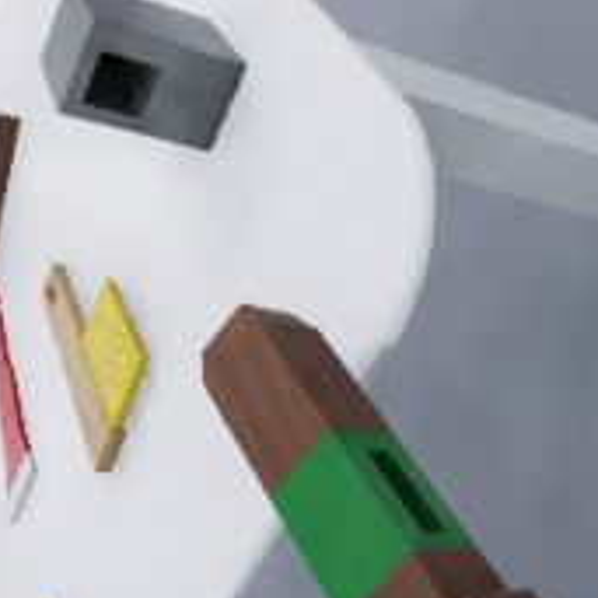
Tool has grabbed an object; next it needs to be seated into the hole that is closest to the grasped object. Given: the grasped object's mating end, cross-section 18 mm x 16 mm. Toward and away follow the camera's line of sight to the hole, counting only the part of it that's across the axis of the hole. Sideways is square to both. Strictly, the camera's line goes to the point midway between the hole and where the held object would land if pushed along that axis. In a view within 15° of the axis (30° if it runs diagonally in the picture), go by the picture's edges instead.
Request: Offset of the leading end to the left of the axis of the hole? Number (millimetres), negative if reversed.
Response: 0.2
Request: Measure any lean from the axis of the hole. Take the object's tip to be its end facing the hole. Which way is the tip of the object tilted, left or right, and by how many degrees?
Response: Left, 5 degrees
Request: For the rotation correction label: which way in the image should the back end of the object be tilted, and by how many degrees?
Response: Left, 5°
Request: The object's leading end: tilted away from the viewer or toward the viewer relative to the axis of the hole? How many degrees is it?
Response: 15° toward
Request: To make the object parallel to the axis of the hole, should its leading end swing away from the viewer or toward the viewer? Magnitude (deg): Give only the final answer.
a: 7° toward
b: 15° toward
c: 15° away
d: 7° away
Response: c
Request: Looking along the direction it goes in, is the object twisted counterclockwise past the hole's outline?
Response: No.
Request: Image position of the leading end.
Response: x=246, y=332
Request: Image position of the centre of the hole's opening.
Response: x=122, y=85
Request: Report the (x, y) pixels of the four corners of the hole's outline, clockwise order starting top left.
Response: x=101, y=50, x=162, y=68, x=141, y=118, x=81, y=102
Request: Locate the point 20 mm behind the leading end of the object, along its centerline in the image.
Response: x=302, y=418
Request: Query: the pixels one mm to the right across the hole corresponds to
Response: 3.5
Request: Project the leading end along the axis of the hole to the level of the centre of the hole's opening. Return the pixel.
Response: x=121, y=85
